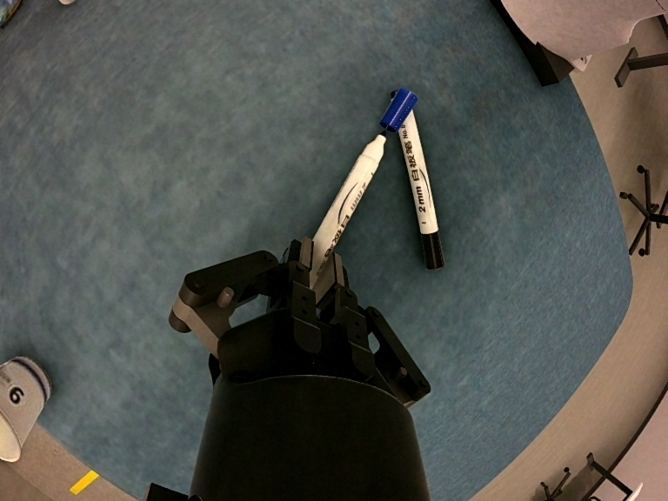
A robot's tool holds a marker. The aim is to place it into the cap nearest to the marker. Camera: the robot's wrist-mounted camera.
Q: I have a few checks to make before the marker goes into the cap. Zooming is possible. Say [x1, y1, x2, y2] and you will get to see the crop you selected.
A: [350, 90, 450, 190]
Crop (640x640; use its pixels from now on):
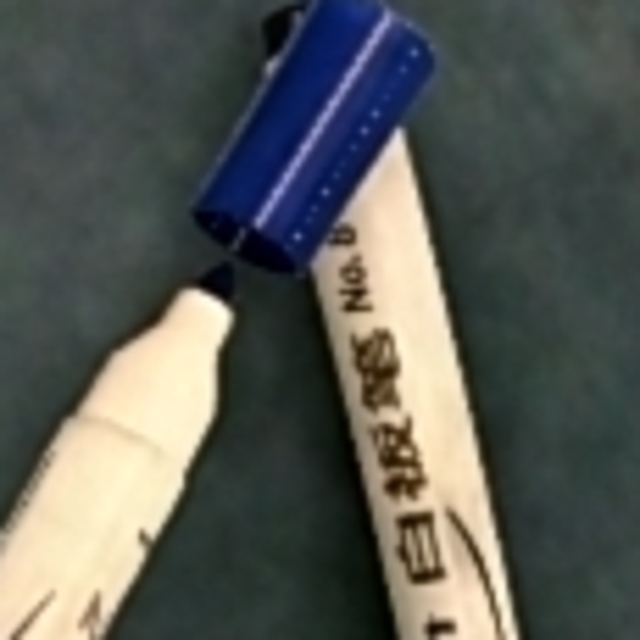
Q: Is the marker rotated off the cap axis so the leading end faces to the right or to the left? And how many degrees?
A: 2.0° left
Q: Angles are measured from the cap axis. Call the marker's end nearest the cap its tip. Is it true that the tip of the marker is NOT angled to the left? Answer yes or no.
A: no
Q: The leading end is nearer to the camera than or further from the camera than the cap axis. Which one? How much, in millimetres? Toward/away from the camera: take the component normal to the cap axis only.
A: Unclear from this view: probably between 7.0 mm nearer and 4.0 mm further. A closer look or another angle would help.
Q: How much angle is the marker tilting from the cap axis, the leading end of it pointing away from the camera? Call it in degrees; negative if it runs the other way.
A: 12.2
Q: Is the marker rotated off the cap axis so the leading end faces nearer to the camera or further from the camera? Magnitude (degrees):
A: 12.2° further
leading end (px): (228, 266)
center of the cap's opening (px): (246, 242)
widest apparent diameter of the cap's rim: 117 px
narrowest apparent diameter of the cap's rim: 29 px
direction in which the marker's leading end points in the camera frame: [0.48, -0.88, 0.06]
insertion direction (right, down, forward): [0.51, -0.85, -0.15]
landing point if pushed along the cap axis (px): (241, 244)
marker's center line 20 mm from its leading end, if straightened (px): (138, 413)
